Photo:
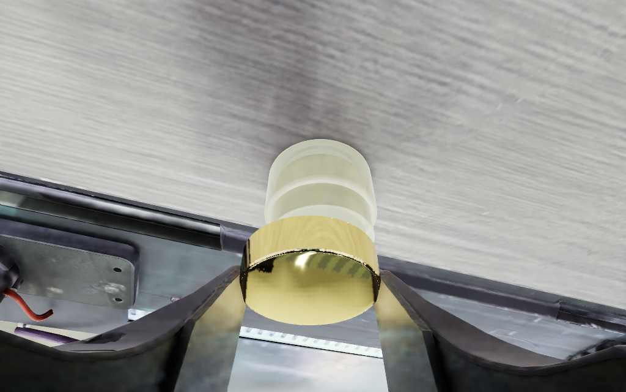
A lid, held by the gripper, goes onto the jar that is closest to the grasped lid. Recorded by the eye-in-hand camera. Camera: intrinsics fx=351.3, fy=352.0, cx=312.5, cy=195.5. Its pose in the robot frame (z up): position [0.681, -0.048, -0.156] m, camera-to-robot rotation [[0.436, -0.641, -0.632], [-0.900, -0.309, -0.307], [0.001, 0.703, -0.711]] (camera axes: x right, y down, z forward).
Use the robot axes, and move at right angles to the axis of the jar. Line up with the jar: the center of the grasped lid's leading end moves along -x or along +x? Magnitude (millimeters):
1.5 mm -x
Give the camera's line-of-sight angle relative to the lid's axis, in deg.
55
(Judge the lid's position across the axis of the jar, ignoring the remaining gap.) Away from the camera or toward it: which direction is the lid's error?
Toward the camera.
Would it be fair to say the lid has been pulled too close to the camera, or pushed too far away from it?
pulled
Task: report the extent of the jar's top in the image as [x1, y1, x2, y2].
[267, 204, 374, 271]
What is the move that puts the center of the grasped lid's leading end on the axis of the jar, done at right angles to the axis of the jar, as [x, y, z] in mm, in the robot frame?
[-1.5, -6.3, 0.0]
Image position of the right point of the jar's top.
[374, 241]
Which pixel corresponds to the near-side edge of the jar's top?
[321, 204]
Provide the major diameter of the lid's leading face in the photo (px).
134
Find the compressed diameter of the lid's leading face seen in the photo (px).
78
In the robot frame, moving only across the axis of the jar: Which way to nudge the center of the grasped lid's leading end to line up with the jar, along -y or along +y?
-y
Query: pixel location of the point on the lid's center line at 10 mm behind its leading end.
[309, 280]
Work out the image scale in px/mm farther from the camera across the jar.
1.4
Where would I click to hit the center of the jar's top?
[321, 241]
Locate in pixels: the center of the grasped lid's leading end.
[309, 259]
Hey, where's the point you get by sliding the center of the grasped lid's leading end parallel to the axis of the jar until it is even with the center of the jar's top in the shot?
[310, 235]
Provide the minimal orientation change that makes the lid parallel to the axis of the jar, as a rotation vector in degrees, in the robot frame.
[0, 0, 0]
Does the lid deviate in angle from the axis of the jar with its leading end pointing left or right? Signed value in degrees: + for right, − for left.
0
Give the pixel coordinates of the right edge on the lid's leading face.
[376, 259]
